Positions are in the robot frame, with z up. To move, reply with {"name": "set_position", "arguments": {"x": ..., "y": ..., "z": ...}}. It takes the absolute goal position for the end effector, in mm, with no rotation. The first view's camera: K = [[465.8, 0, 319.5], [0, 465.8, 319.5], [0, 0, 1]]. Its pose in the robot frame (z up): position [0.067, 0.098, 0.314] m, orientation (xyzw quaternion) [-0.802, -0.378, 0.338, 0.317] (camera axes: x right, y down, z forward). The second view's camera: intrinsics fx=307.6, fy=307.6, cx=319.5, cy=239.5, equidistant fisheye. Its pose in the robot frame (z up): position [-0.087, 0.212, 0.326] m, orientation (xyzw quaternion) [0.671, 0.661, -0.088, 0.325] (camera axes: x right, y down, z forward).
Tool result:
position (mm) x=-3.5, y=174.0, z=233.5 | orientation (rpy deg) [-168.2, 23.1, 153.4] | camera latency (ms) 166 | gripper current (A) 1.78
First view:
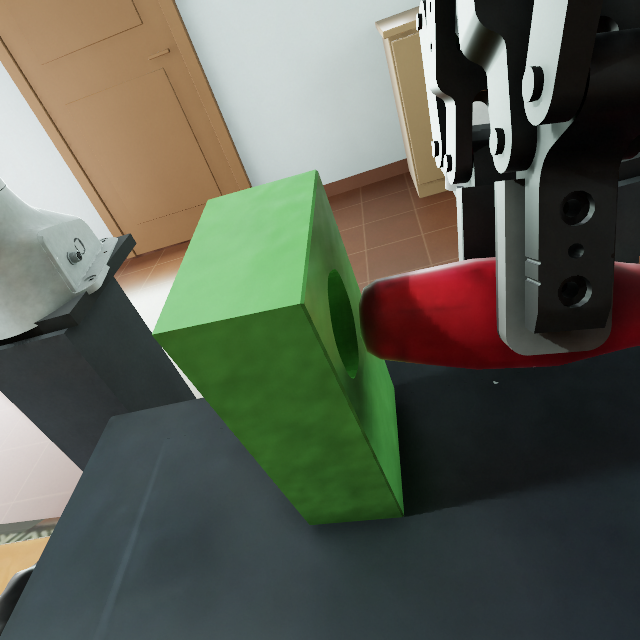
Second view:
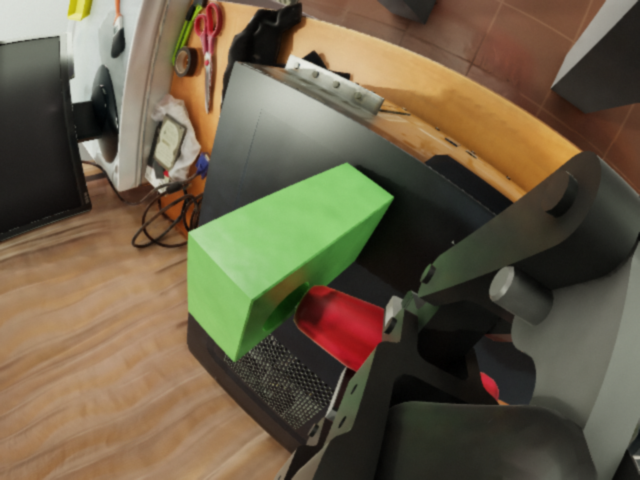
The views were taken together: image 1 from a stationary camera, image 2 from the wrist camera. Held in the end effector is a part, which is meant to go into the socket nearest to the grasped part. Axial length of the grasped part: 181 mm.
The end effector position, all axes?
x=-3.5, y=174.0, z=233.5
